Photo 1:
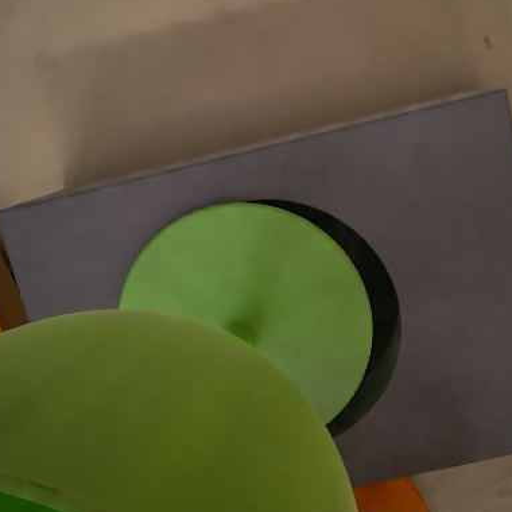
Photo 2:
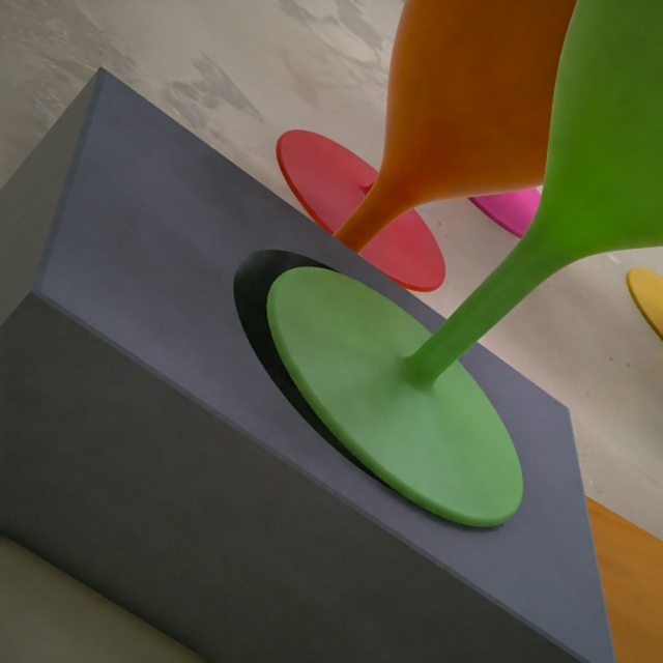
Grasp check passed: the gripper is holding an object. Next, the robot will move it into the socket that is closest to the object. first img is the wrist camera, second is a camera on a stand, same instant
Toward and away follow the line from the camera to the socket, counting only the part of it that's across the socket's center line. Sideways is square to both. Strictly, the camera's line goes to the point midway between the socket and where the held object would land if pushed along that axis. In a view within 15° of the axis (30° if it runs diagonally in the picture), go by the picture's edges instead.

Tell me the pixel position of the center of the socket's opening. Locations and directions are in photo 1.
(270, 328)
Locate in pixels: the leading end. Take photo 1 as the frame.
(245, 328)
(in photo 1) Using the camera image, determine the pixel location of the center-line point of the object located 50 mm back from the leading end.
(208, 392)
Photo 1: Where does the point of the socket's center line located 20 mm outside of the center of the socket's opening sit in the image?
(260, 350)
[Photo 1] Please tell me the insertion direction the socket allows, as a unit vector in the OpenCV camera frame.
[0.03, -0.15, 0.99]
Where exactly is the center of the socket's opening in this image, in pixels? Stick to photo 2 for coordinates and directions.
(368, 375)
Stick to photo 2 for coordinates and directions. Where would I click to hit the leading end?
(395, 395)
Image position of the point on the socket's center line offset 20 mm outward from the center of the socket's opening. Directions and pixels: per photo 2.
(426, 317)
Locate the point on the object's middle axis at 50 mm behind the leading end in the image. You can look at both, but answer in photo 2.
(546, 247)
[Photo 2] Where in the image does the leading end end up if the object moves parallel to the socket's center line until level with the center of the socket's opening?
(393, 397)
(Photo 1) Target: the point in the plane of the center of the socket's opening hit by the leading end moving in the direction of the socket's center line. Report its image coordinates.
(245, 327)
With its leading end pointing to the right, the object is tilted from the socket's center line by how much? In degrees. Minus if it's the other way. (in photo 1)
0
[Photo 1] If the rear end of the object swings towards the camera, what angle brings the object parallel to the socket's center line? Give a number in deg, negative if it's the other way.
0
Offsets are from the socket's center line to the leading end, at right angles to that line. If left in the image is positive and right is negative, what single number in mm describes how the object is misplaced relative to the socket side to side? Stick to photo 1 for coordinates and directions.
+6.8 mm
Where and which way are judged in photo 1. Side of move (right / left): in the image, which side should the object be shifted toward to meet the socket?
Right
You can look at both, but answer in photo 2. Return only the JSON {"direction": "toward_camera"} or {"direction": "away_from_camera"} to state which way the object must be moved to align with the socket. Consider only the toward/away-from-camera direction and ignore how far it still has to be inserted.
{"direction": "toward_camera"}
